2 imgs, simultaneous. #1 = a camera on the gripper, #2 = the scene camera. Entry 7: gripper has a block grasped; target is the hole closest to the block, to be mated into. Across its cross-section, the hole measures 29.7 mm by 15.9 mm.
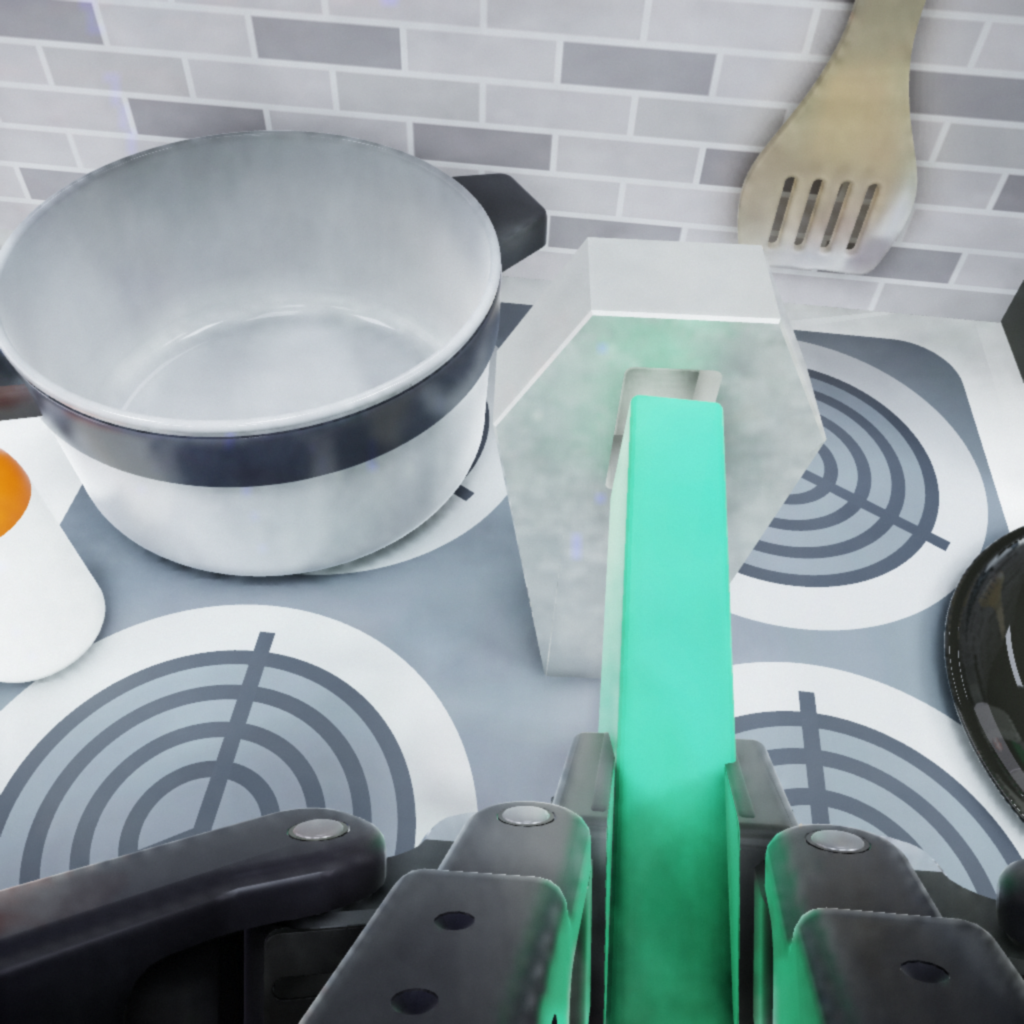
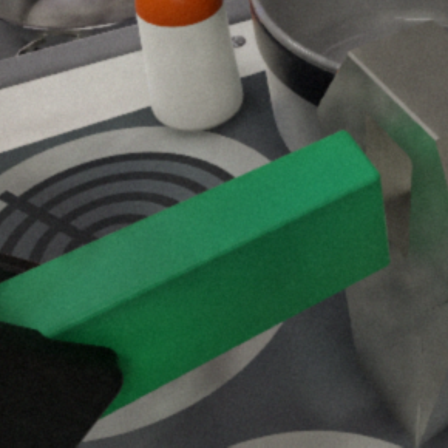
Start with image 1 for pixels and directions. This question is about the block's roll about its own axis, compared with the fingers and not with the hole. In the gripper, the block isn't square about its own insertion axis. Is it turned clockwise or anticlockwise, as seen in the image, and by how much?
clockwise, 9°
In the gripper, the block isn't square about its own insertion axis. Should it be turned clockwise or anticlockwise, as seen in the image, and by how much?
anticlockwise, 9°
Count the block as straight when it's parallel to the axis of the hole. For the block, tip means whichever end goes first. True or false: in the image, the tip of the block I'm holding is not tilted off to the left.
True
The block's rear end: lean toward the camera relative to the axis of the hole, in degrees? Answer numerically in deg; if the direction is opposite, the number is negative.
-4
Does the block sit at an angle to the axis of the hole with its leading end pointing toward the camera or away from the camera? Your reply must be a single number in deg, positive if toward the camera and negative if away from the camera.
4
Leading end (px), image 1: (663, 451)
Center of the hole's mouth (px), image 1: (660, 434)
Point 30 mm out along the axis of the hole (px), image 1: (675, 573)
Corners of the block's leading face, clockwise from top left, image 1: (631, 390), (724, 399), (690, 503), (609, 495)
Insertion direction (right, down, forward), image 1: [0.03, -0.76, 0.65]
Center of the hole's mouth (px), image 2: (387, 188)
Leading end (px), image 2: (370, 197)
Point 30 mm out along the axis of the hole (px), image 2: (249, 256)
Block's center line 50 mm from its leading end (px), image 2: (117, 321)
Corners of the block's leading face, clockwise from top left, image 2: (345, 125), (383, 174), (393, 265), (359, 217)
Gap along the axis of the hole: 4.1 mm
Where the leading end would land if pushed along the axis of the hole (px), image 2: (387, 189)
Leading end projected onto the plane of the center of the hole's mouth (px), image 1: (661, 434)
